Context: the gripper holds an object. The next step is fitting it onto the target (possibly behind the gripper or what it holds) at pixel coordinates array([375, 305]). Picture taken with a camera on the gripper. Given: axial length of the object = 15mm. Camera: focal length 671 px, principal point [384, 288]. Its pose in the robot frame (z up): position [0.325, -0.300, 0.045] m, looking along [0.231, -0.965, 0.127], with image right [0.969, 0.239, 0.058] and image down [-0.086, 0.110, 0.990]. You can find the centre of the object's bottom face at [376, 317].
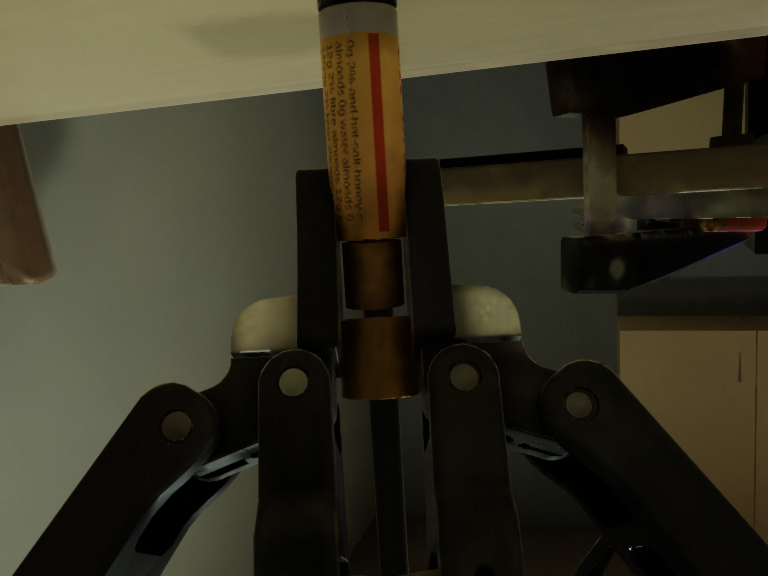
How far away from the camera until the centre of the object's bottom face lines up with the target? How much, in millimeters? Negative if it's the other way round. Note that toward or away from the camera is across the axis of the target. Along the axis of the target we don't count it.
0
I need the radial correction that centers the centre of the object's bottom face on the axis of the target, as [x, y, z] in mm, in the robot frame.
[-0.1, -0.2, 0.0]
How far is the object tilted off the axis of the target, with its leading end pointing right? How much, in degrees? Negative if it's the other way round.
0
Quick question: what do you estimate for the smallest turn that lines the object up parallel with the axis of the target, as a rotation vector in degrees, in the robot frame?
[11, 3, 0]
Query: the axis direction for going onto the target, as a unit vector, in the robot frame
[0.00, 0.00, -1.00]
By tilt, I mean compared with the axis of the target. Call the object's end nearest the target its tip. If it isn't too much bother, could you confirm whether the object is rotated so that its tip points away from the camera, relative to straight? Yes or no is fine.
Yes
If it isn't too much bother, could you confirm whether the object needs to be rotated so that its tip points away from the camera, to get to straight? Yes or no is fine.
No
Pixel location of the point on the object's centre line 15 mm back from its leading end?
[381, 394]
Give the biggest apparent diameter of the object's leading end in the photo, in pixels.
78 px
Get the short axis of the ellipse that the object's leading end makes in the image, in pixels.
2 px
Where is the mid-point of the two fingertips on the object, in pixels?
[369, 191]
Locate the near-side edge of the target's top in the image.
[375, 309]
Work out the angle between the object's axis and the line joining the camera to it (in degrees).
89°
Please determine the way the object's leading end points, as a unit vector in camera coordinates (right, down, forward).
[-0.06, -1.00, 0.06]
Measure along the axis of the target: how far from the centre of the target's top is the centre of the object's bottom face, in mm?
3 mm
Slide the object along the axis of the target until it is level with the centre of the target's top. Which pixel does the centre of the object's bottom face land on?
[375, 305]
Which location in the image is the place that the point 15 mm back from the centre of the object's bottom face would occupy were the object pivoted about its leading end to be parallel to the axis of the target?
[381, 391]
